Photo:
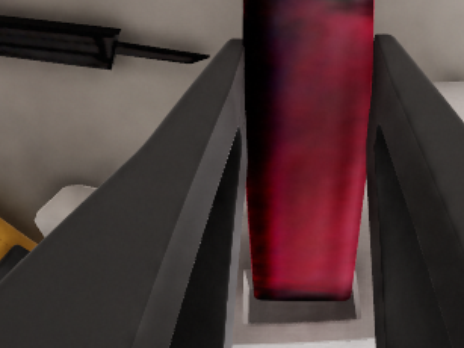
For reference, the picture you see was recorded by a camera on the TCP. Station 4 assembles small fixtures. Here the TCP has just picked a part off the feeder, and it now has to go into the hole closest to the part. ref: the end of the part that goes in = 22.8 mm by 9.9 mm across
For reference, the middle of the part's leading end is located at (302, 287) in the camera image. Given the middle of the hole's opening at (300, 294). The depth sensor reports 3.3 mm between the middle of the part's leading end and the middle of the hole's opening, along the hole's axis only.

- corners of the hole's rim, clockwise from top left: (243, 269), (354, 264), (362, 318), (242, 324)
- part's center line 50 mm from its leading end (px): (302, 101)
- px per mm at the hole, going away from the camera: 3.5
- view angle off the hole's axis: 27°
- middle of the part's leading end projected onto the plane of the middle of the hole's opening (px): (302, 293)
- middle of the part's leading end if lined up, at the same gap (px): (300, 288)
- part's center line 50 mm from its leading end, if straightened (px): (295, 142)
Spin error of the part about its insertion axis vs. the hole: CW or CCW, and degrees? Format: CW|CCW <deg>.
CW 3
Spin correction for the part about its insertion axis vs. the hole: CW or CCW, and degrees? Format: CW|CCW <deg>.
CCW 3
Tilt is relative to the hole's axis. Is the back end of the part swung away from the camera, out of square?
Yes
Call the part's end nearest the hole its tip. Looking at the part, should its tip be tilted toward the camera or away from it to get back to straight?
away
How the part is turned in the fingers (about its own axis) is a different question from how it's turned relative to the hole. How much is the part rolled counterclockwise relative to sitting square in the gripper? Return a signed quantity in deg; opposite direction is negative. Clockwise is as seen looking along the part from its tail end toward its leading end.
0
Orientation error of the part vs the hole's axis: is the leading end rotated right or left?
left
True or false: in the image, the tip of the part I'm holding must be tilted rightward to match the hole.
True
